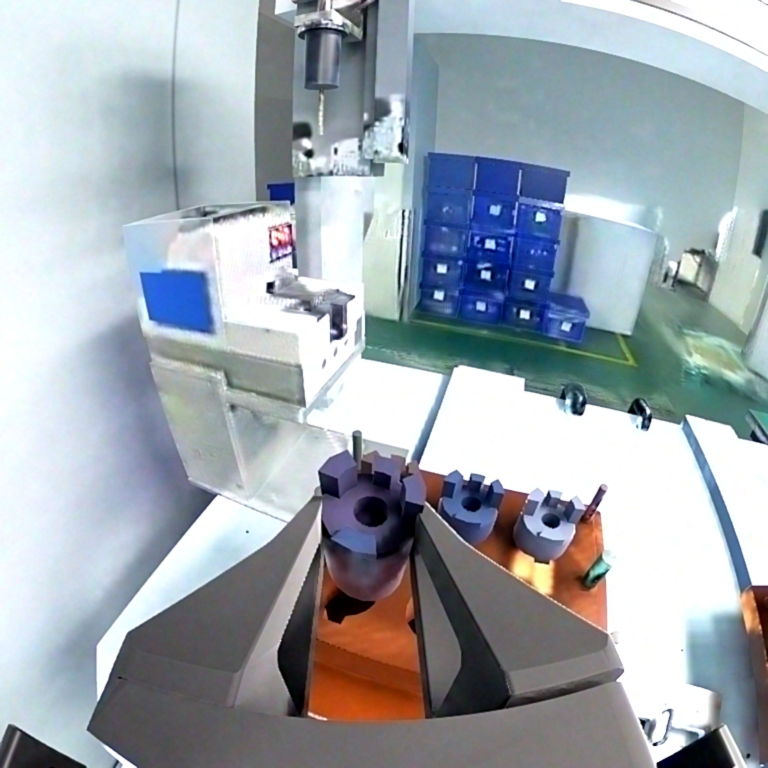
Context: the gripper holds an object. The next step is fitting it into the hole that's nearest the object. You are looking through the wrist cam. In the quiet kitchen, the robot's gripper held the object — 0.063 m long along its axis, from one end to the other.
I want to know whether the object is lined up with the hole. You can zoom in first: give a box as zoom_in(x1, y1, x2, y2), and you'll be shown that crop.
zoom_in(220, 410, 540, 730)
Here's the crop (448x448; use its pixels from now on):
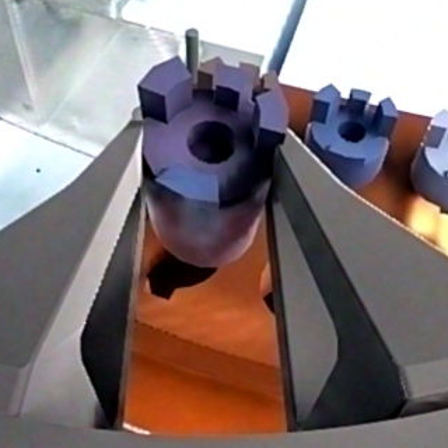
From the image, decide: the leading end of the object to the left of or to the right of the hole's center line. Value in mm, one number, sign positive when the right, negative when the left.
8.8
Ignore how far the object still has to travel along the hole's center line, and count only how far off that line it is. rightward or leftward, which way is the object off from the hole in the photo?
rightward
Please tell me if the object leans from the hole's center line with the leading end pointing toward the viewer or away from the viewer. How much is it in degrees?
Away, 12°
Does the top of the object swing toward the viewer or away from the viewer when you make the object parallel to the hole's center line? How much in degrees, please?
Away, 12°
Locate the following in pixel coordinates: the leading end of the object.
x=204, y=221
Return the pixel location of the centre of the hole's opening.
x=176, y=252
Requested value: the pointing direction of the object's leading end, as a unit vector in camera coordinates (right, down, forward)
[-0.05, 0.72, 0.69]
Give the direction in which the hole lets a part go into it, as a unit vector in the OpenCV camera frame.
[-0.03, 0.84, 0.53]
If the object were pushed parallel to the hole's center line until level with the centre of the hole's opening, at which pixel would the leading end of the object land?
x=205, y=253
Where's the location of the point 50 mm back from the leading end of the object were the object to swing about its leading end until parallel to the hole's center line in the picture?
x=205, y=104
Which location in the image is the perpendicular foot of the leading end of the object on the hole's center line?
x=173, y=220
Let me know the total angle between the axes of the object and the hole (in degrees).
12°
